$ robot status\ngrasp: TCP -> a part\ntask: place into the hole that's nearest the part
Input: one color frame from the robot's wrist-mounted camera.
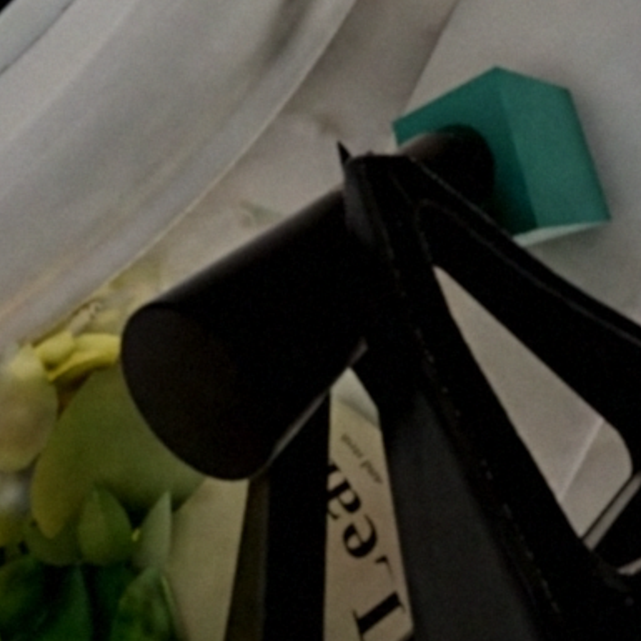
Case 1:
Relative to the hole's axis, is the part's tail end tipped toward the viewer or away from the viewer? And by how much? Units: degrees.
toward, 16°

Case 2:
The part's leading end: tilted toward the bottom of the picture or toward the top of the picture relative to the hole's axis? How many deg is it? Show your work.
Leading end at [441, 179]
50 mm back along its center line: [315, 288]
If it were straight, that would be at [252, 176]
The difference has a component of 107.7 px toward the bottom of the picture
At about 6.15 px/mm, that's 107.7 / 6.15 = 17.5 mm
Its tail end leans asin(17.5 / 50) = 20° that way, so its leading end points toward the top of the picture
So: up, 20°

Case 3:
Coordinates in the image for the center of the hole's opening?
[454, 172]

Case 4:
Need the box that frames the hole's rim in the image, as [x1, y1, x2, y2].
[418, 123, 494, 222]

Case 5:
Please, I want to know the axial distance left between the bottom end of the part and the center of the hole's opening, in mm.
5.9 mm

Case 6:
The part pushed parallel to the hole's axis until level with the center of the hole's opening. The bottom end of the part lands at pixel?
[456, 179]

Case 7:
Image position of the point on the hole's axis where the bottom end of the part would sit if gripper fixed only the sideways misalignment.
[439, 171]
